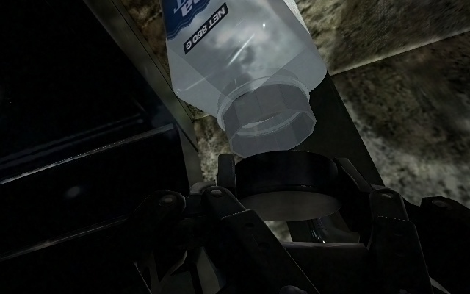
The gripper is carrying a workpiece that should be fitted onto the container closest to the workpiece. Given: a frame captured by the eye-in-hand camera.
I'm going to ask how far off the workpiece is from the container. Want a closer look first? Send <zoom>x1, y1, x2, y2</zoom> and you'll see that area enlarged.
<zoom>220, 20, 410, 210</zoom>
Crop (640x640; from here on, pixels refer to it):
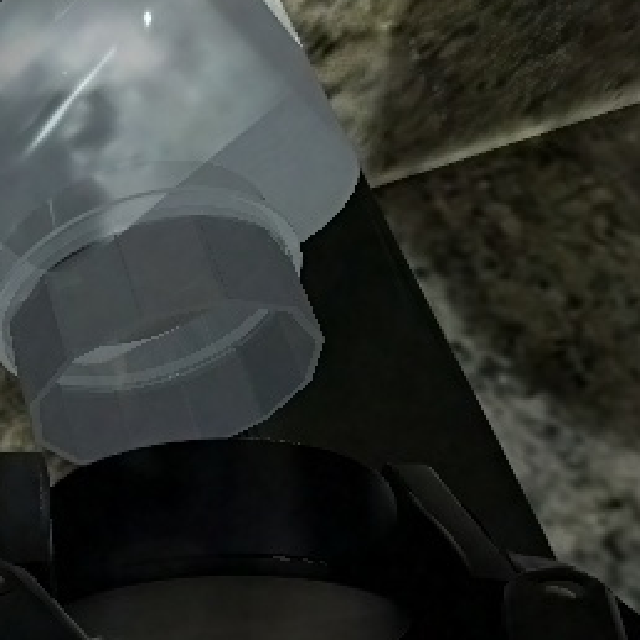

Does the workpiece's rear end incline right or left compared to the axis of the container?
Left

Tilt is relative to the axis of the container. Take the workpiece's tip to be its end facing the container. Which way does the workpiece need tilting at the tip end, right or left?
Left
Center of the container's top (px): [176, 392]
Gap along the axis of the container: 21.1 mm
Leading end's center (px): [212, 515]
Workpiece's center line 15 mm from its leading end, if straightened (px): [242, 605]
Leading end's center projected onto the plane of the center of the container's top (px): [174, 402]

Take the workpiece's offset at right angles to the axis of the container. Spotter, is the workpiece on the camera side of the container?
No

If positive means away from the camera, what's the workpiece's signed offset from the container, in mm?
+3.0 mm
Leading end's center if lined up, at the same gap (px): [215, 507]
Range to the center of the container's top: 17.0 cm
